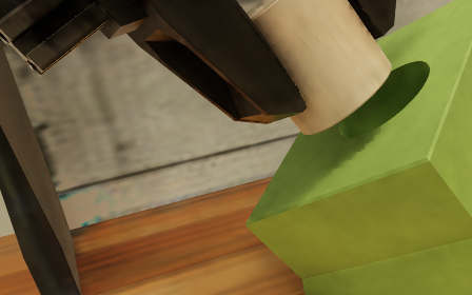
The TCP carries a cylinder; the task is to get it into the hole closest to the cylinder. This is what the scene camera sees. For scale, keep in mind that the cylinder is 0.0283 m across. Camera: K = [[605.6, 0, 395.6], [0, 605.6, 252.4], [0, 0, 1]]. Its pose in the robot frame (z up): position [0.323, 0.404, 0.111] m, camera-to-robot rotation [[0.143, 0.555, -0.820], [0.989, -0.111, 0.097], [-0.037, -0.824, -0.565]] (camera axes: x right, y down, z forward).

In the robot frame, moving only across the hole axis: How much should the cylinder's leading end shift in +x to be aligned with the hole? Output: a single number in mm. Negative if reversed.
-5.4

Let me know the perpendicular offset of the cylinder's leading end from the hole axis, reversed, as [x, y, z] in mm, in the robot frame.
[-5.4, 5.8, 3.7]

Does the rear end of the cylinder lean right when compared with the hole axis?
yes

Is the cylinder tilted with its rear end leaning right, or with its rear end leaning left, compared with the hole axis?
right

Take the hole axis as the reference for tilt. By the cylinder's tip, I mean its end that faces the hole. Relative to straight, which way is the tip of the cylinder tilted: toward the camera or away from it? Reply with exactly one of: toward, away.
toward

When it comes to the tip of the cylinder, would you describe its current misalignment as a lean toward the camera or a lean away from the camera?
Toward

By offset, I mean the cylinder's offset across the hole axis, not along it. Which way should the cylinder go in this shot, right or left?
It should go right.

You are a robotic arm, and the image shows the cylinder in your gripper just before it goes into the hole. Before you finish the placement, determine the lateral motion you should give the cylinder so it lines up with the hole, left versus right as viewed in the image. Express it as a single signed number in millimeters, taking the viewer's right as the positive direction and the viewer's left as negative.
+7.5 mm

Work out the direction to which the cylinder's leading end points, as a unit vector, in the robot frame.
[0.07, 0.52, -0.85]

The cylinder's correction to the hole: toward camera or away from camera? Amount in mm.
Away from camera, 4.5 mm.

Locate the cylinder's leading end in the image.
(346, 99)

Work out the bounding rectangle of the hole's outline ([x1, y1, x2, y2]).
[339, 61, 429, 137]

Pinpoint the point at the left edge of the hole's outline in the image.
(340, 133)

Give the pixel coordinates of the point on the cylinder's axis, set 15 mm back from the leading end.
(309, 49)

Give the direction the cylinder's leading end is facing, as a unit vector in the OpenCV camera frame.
[0.56, 0.68, 0.47]

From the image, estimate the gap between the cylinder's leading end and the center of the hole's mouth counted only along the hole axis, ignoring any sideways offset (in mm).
7.6

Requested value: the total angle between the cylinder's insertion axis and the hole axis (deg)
4
